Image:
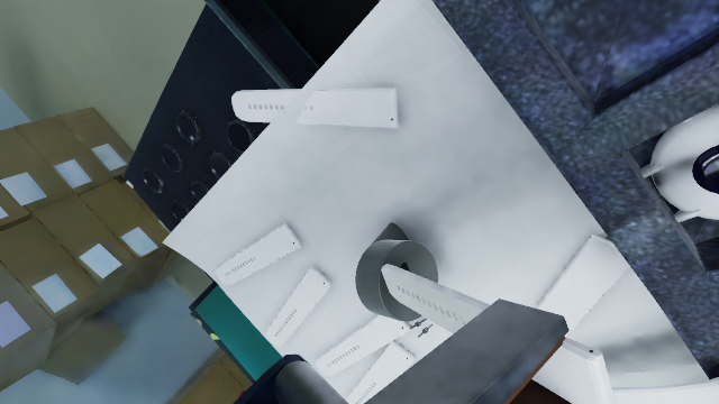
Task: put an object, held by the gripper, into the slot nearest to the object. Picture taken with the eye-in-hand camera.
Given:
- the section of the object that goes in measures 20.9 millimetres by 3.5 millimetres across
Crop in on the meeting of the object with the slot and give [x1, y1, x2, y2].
[350, 190, 560, 400]
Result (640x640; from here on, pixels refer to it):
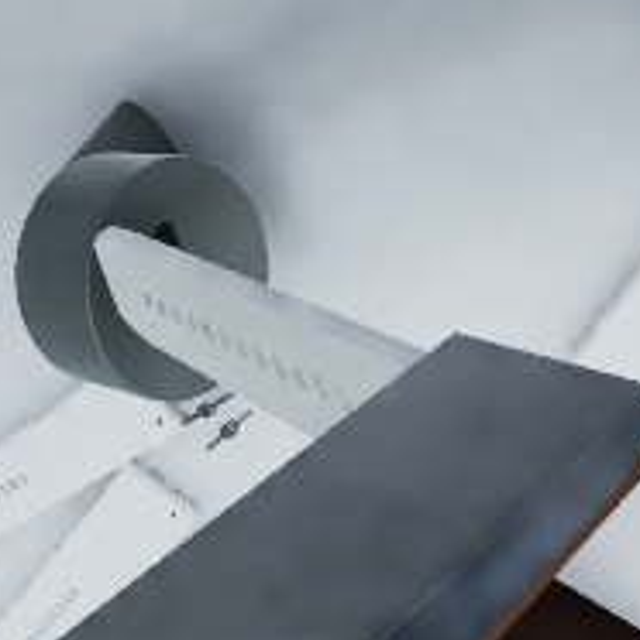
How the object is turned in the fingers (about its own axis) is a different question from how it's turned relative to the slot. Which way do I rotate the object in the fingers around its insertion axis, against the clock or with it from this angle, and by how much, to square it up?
Against the clock, 5.4°
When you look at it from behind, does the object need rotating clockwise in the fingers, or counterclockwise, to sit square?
counterclockwise
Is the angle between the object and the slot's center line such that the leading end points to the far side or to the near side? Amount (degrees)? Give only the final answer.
Far side, 10.9 degrees
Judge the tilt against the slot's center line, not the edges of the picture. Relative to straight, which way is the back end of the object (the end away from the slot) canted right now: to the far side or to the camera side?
Camera side
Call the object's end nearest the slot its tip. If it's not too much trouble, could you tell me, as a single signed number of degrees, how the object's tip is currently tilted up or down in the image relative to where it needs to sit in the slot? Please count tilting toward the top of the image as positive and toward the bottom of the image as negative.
+8.6°
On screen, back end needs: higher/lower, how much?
Higher, 8.6°
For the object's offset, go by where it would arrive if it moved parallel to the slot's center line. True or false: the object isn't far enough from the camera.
True
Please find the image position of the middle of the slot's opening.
(184, 278)
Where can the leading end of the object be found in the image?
(108, 271)
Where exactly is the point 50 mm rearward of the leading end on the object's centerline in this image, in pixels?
(277, 357)
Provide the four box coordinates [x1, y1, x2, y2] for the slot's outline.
[150, 217, 216, 338]
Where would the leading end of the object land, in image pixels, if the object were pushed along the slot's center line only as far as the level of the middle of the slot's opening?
(102, 270)
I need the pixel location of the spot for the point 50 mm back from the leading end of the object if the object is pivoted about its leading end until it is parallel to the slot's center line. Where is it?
(339, 309)
